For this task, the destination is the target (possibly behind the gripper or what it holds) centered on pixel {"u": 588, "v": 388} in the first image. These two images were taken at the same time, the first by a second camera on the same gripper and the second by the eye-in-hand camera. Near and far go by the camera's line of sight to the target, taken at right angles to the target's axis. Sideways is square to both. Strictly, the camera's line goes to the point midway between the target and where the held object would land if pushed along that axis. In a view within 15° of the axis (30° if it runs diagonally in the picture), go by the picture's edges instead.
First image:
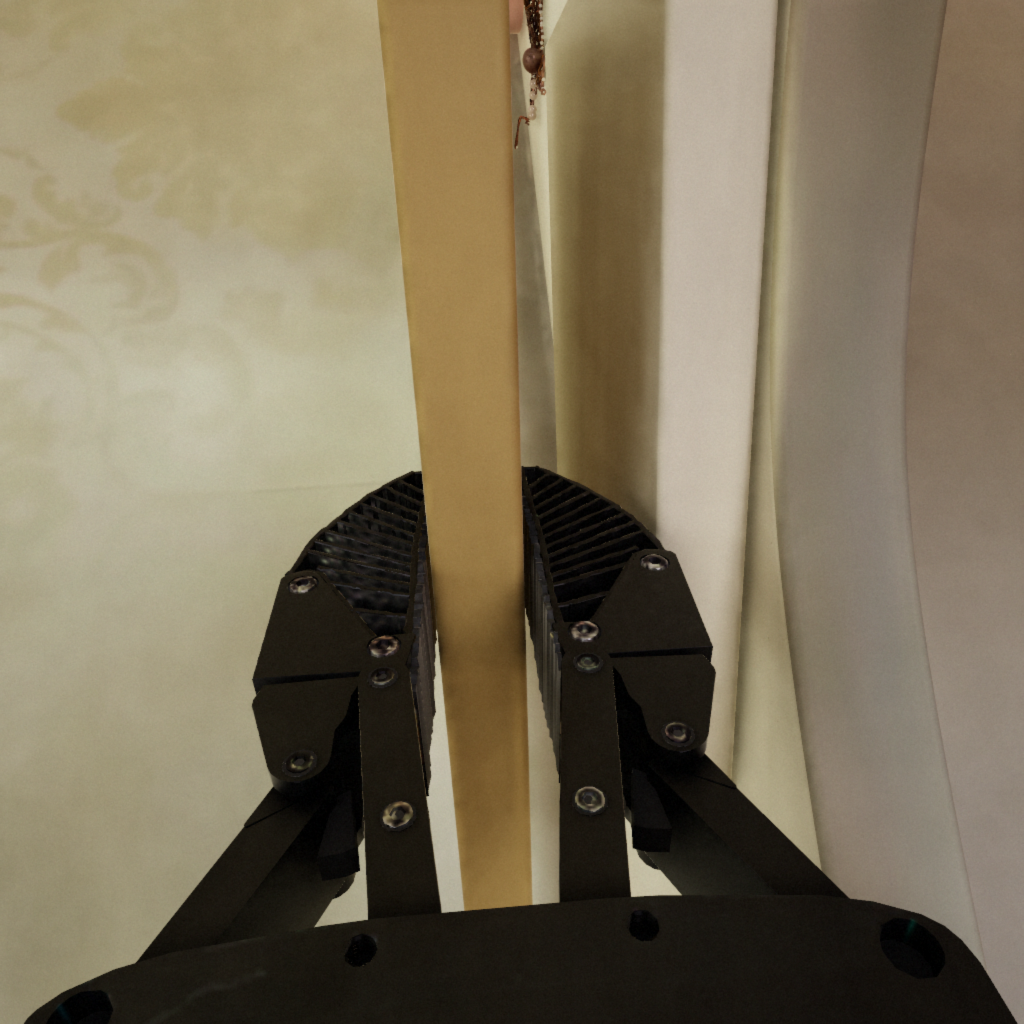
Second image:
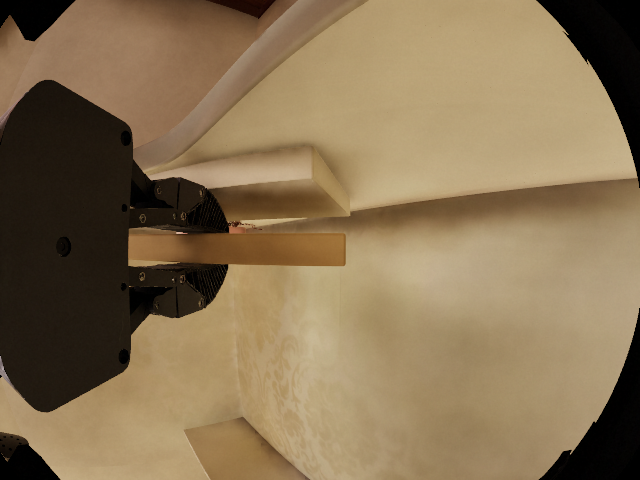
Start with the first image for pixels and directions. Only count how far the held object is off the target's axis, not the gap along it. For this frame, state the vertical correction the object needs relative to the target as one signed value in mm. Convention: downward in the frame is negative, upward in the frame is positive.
+13.0 mm
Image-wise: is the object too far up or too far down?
Too far down
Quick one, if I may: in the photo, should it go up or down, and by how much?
Up, 13.0 mm
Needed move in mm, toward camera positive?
-9.7 mm
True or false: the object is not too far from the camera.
True
